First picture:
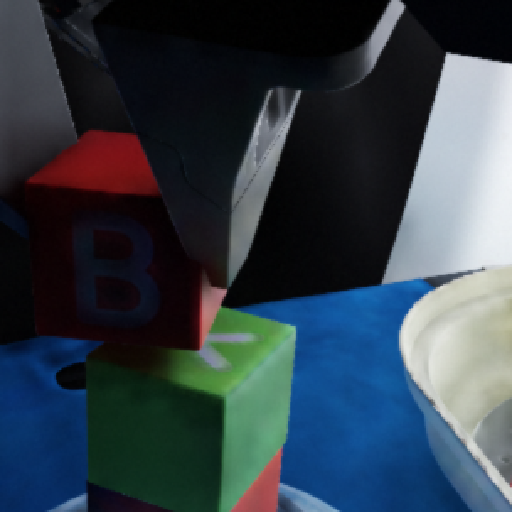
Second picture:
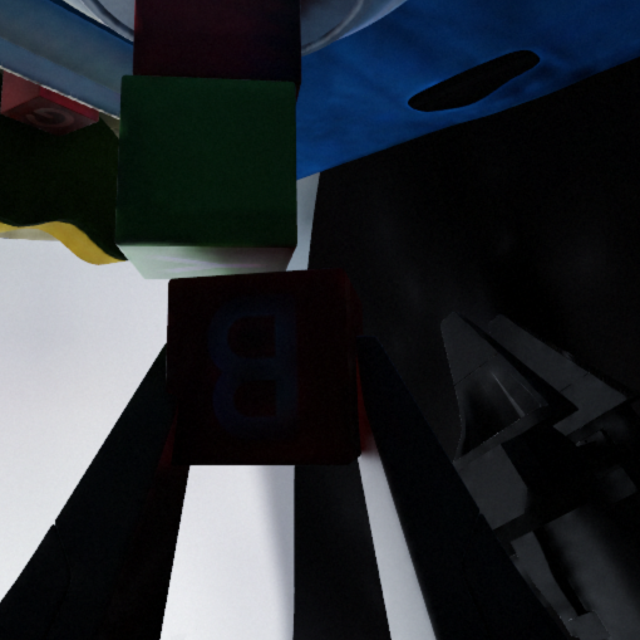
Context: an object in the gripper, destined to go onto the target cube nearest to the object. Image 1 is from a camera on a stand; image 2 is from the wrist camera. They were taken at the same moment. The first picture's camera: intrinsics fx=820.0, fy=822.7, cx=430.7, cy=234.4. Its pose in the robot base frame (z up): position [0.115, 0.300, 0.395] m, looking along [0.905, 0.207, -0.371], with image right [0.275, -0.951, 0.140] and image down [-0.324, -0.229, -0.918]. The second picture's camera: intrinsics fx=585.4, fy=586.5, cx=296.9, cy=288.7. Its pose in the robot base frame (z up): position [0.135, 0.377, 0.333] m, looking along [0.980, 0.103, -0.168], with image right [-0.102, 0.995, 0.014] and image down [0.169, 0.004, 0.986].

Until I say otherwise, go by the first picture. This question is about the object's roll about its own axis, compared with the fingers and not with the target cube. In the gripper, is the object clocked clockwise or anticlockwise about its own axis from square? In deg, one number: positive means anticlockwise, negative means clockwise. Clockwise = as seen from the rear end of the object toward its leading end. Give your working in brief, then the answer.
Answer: Across its leading end, its midline runs from (66, 296) to (218, 312)
Square in the fingers, that would run from (74, 289) to (213, 320)
So it's rolled about 12° anticlockwise
So: 12

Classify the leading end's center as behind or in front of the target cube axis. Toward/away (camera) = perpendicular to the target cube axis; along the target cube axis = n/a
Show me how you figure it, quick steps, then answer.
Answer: The first picture: leading end at (143, 304), target cube at (197, 339)
The second picture: leading end at (274, 290), target cube at (210, 265)
Let g be the gap along the axis, d the offset away from the first picture's camera, and s the offset to the right in the first picture
s ≈ -10.4 mm
In the first picture it looks 6.7 mm out along the axis: 0.86 g + 0.5 d + 0.02 s = 6.7
In the second picture it looks 11.7 mm across the axis (right is positive): 0.56 d - 0.83 s = 11.7
Solving: g = 4.8 mm, d = 5.5 mm
So: behind

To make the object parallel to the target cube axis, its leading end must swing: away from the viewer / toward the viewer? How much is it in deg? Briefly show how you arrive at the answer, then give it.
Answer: If it were straight, the object would be seen about 62° from end-on
It's seen about 60° from end-on
Its rear end leans 62 - 60 = 2° toward the viewer, so its leading end points away from the viewer
So: 2° toward

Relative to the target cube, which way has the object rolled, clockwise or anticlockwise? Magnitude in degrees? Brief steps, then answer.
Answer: Across its leading end, its midline runs from (66, 296) to (218, 312)
Matched to the target cube, that would run from (78, 286) to (210, 323)
So it's rolled about 17° anticlockwise
So: 17° anticlockwise
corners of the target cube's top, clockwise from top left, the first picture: (83, 354), (173, 291), (298, 325), (227, 397)
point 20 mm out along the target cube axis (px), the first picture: (201, 246)
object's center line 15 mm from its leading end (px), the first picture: (142, 235)
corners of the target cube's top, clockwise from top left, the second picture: (111, 245), (298, 247), (283, 280), (142, 280)
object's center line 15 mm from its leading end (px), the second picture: (275, 372)
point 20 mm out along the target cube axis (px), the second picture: (209, 375)
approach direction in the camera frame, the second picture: [-0.01, -0.99, 0.17]
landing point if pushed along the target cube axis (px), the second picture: (274, 265)
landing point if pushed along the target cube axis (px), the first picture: (142, 325)
